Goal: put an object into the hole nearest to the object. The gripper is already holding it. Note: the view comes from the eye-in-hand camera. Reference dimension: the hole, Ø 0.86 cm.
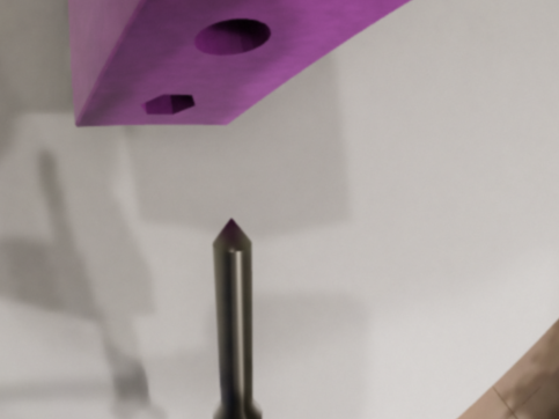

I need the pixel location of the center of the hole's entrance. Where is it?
[232, 38]
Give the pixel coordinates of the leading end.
[231, 217]
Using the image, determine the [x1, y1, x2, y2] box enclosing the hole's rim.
[194, 18, 270, 55]
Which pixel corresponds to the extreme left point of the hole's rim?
[194, 44]
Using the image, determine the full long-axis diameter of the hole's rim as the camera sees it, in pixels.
77 px
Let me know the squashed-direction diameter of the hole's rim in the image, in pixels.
35 px
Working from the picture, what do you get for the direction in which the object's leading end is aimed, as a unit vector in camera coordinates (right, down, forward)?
[-0.01, -0.84, -0.55]
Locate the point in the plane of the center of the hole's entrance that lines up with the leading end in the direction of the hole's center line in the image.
[206, 54]
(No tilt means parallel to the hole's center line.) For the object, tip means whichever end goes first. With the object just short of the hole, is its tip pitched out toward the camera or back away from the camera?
Out toward the camera
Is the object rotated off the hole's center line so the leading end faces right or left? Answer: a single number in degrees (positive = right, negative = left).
7.3
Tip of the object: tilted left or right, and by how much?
Right by 7.3°
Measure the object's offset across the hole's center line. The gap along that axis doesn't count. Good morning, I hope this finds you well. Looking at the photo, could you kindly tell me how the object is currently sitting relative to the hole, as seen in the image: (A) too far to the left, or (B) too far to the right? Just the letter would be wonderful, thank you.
A
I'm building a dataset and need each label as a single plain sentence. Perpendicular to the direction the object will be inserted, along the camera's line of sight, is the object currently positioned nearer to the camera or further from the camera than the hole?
It is positioned further from the camera.
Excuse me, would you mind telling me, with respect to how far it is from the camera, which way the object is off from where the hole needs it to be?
Too far from the camera
